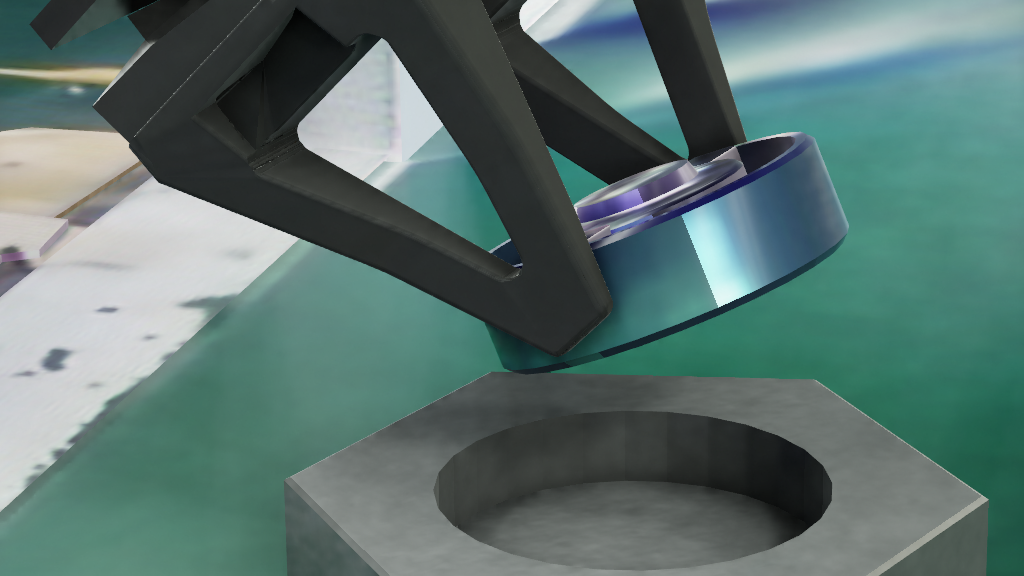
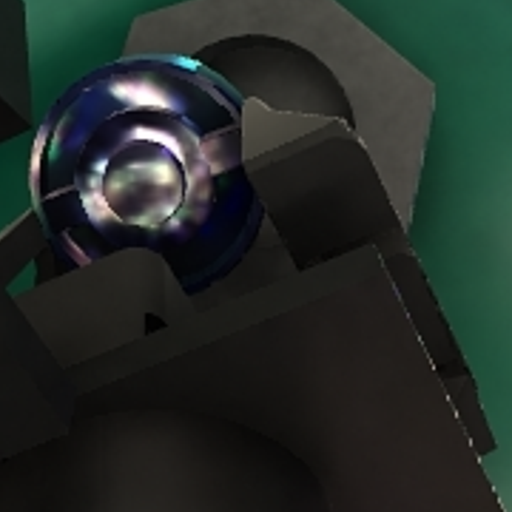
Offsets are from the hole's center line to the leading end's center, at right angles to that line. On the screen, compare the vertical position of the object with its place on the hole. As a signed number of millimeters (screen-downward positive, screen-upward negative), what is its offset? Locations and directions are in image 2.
+11.5 mm
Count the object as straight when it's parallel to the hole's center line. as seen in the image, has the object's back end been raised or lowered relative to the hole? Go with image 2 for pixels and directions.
it's been lowered.
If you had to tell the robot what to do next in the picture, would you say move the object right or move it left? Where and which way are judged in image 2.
I'd say move it right.
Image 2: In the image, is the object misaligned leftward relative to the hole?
Yes
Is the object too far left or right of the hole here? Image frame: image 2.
left
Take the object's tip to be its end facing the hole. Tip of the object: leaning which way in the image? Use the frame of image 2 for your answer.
Left
